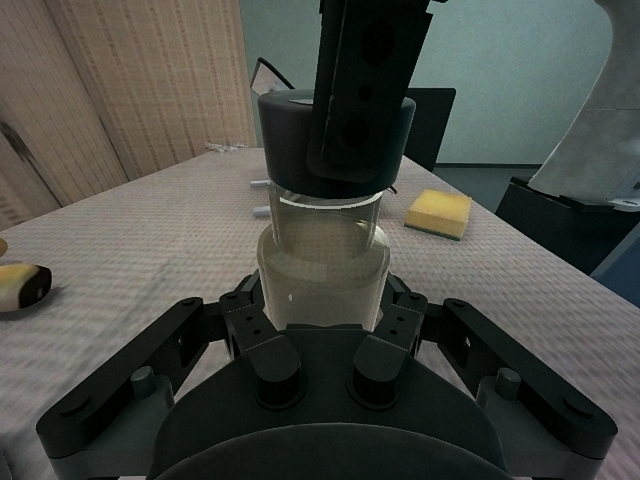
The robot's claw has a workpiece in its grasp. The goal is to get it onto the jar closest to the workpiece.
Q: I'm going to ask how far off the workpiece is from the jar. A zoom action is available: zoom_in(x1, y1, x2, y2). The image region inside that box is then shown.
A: zoom_in(180, 10, 440, 270)
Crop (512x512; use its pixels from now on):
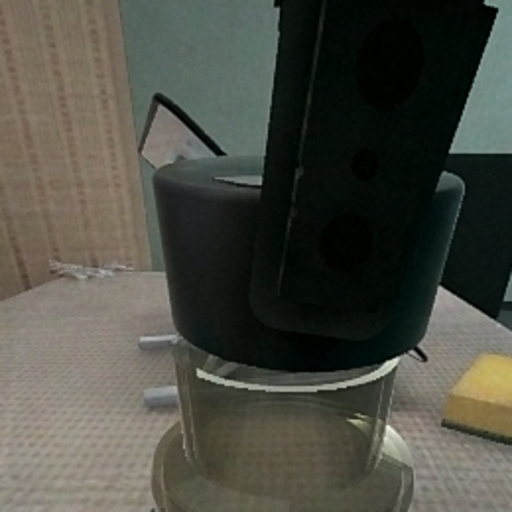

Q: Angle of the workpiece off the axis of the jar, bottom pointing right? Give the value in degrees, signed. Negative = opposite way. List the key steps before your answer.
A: Bottom at [298, 311]
10 mm back along its center line: [301, 267]
If it were straight, that would be at [300, 266]
The difference has a component of 0.6 px right
At about 4.42 px/mm, that's 0.6 / 4.42 = 0.1 mm
Its rear end leans asin(0.1 / 10) = 1° that way, so its bottom points left
Answer: -1

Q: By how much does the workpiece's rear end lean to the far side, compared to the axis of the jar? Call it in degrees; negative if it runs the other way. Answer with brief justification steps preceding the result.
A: If it were straight, the workpiece would be seen about 76° from end-on
It's seen about 68° from end-on
Its rear end leans 76 - 68 = 8° to the near side, so its bottom points to the far side
Answer: -8
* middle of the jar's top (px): [285, 345]
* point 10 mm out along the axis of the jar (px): [286, 304]
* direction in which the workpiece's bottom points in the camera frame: [-0.02, 0.76, 0.65]
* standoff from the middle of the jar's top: 8.3 mm
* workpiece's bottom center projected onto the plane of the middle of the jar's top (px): [297, 344]
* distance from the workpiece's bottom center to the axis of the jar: 3.2 mm
